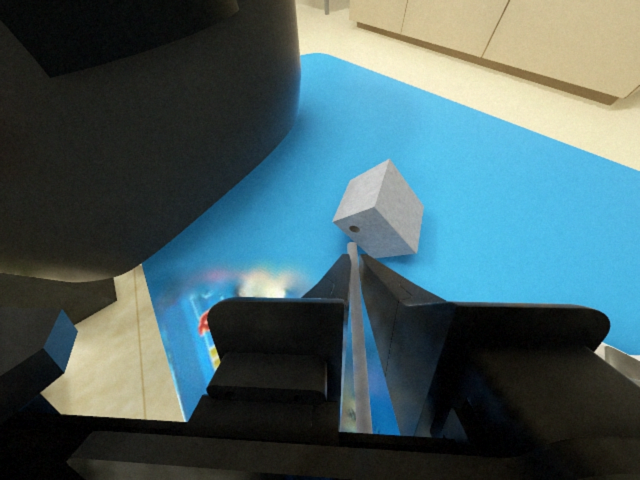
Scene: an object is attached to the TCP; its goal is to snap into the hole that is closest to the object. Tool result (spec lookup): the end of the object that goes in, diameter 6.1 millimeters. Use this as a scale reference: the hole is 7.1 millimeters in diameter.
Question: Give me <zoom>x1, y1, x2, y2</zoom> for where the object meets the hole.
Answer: <zoom>300, 190, 400, 290</zoom>
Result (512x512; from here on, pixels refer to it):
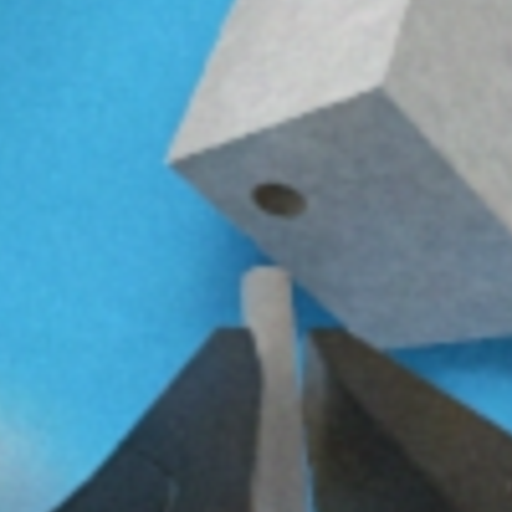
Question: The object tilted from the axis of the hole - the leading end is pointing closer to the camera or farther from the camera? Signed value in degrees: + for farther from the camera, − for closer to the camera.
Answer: 5
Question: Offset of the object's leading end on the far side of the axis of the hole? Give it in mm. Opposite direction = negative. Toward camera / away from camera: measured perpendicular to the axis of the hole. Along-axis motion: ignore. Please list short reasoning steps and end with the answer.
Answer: Leading end at [265, 277], hole at [279, 200]
Gap along the axis ≈ 8.9 mm
Pushed straight in, it lands at [285, 220]
Its miss has a component of 17.2 px farther from the camera
Scale that way ≈ 4.44 px/mm
Offset = 17.2 / 4.44 = 3.9 mm
So: 3.9
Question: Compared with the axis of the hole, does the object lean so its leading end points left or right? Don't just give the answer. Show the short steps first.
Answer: Leading end at [265, 277]
20 mm back along its center line: [276, 424]
If it were straight, that would be at [216, 418]
The difference has a component of 57.8 px right
At about 8.91 px/mm, that's 57.8 / 8.91 = 6.5 mm
Its rear end leans asin(6.5 / 20) = 19° that way, so its leading end points left
So: left
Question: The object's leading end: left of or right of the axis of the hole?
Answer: right
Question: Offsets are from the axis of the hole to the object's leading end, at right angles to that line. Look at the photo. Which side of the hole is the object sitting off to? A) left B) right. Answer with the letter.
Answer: B
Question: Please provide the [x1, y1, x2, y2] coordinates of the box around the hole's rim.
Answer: [251, 182, 306, 217]
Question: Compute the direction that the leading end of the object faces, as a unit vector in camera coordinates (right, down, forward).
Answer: [0.03, -0.82, 0.57]
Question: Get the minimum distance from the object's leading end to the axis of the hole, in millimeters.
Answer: 4.2 mm
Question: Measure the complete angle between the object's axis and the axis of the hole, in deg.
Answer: 20 deg
